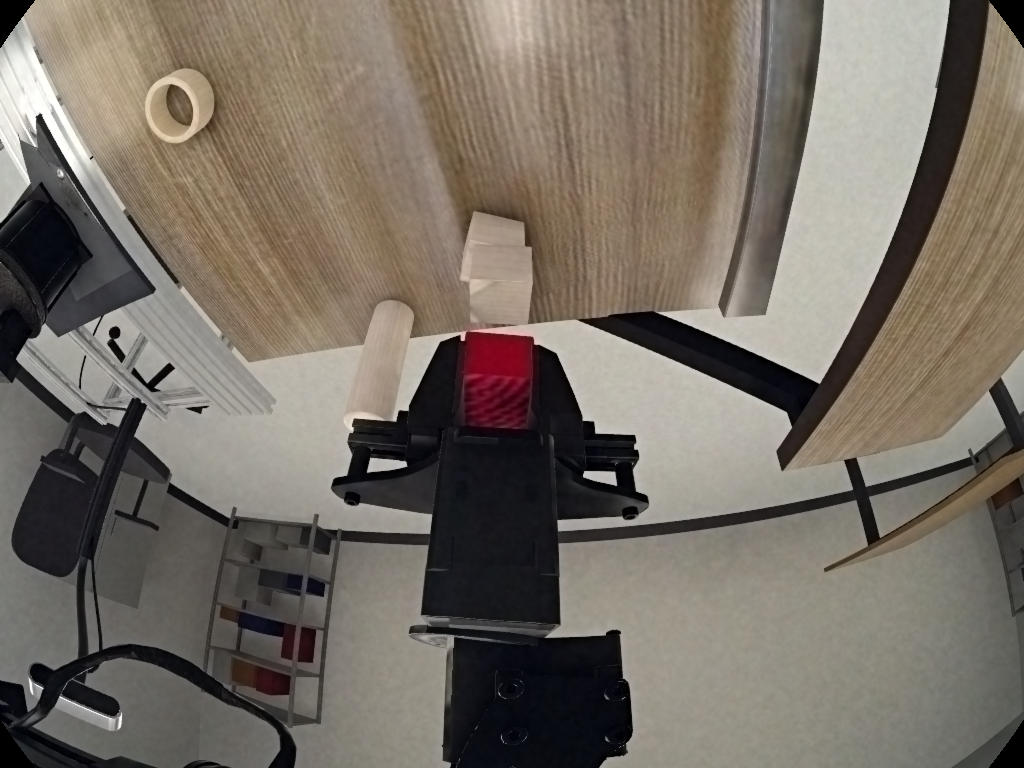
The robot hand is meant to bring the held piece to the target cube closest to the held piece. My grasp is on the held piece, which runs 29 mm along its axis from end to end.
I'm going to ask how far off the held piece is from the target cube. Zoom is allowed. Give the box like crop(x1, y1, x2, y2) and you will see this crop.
crop(390, 260, 630, 500)
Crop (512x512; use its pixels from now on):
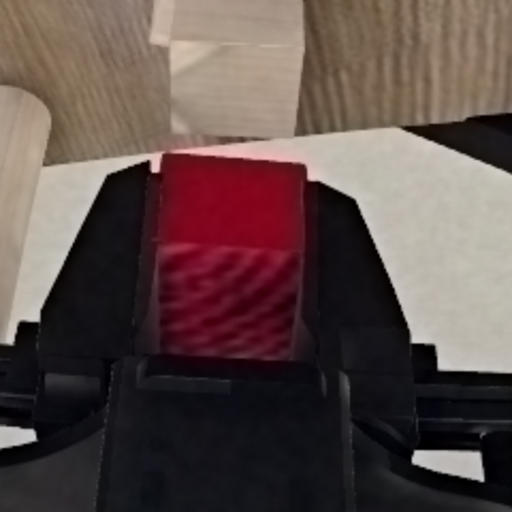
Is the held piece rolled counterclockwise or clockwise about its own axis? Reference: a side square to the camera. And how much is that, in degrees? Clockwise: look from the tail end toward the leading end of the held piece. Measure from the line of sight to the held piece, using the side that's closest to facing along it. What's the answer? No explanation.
3° clockwise
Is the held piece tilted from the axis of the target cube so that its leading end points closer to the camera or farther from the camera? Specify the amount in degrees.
18° farther
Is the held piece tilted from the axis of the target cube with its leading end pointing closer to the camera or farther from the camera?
farther
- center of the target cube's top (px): [234, 93]
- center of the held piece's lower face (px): [228, 218]
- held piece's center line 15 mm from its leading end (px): [227, 262]
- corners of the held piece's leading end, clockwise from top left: [161, 151], [307, 162], [290, 279], [156, 269]
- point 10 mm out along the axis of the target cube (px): [233, 124]
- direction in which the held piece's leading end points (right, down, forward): [-0.01, -0.60, 0.80]
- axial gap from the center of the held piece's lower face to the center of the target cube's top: 36.8 mm
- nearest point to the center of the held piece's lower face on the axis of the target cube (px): [228, 218]
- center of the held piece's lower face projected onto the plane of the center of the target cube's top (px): [234, 93]
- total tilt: 18°
